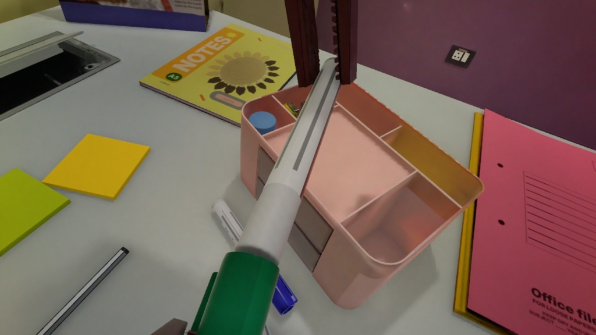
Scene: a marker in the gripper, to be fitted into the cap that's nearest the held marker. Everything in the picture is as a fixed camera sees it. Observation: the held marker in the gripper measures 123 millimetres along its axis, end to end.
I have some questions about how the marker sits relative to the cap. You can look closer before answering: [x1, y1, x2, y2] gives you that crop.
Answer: [130, 100, 340, 310]
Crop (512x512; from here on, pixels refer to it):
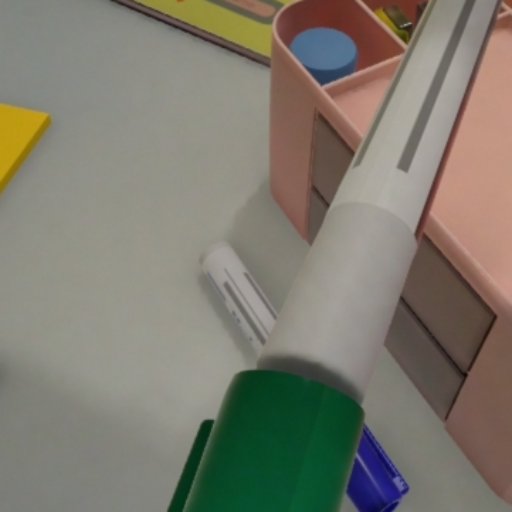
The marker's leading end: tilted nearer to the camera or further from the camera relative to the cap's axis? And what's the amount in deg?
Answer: 8 degrees nearer
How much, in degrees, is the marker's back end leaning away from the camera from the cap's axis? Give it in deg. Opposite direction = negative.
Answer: 8
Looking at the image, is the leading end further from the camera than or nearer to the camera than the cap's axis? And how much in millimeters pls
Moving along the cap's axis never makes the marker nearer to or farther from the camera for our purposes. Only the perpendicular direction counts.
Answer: 0 mm
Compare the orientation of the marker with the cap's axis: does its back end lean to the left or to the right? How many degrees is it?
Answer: 5 degrees right
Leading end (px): (307, 388)
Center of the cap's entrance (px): (298, 399)
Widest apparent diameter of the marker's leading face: 115 px
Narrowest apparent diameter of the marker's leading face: 52 px
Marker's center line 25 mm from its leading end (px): (371, 231)
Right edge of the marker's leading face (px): (360, 409)
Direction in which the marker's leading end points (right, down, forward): [-0.27, 0.67, -0.69]
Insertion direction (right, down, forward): [-0.21, 0.78, -0.59]
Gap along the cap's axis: 2 mm
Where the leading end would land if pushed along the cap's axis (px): (303, 401)
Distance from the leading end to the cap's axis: 1 mm
